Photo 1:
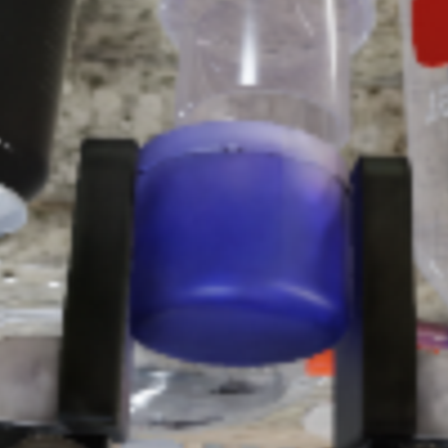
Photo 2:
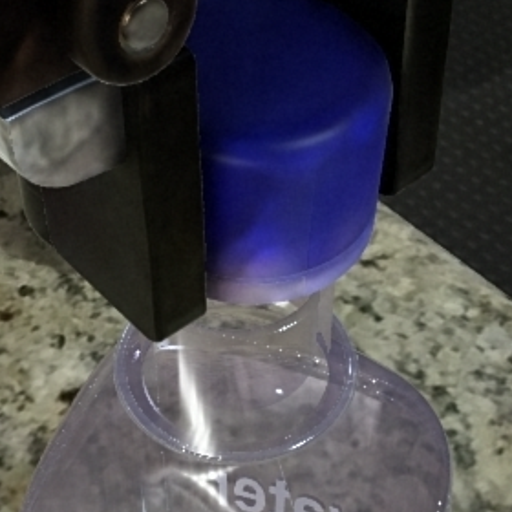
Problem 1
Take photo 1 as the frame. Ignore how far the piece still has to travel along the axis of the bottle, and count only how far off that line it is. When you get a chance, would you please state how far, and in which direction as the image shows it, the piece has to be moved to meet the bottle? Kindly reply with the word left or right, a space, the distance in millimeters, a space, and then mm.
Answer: right 2.9 mm
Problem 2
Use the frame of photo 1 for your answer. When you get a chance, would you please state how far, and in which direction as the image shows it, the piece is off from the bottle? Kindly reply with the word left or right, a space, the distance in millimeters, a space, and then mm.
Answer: left 2.9 mm
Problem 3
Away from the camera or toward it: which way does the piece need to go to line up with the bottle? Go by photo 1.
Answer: toward
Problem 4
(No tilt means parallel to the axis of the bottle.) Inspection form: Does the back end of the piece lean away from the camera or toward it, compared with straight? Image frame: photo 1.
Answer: The back end leans 4° toward the camera.
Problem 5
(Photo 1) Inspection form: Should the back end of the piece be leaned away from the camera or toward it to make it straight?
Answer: The back end should be leaned 4° away from the camera.
